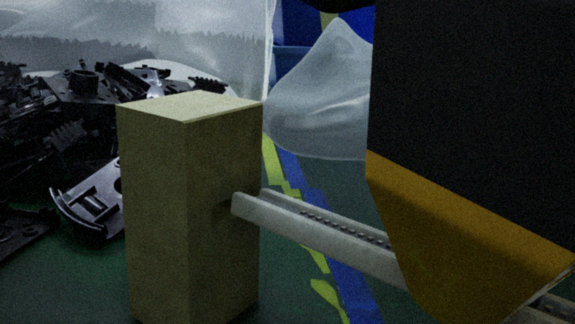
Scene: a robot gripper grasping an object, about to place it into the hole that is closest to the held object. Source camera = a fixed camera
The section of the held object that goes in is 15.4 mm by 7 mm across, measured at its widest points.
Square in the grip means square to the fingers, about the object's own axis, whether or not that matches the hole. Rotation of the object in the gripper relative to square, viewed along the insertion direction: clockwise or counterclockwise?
Counterclockwise

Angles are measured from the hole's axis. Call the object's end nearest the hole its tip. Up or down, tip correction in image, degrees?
Down 3°

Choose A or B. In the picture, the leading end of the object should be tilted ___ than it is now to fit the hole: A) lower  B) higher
A

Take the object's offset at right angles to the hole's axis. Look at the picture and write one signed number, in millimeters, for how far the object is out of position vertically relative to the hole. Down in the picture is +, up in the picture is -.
-5 mm

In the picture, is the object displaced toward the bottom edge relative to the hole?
No

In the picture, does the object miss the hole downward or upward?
It misses upward in the picture.

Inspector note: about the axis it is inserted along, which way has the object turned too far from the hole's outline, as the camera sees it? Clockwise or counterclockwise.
clockwise

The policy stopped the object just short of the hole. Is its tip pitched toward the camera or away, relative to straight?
Its tip is pitched away from the camera.
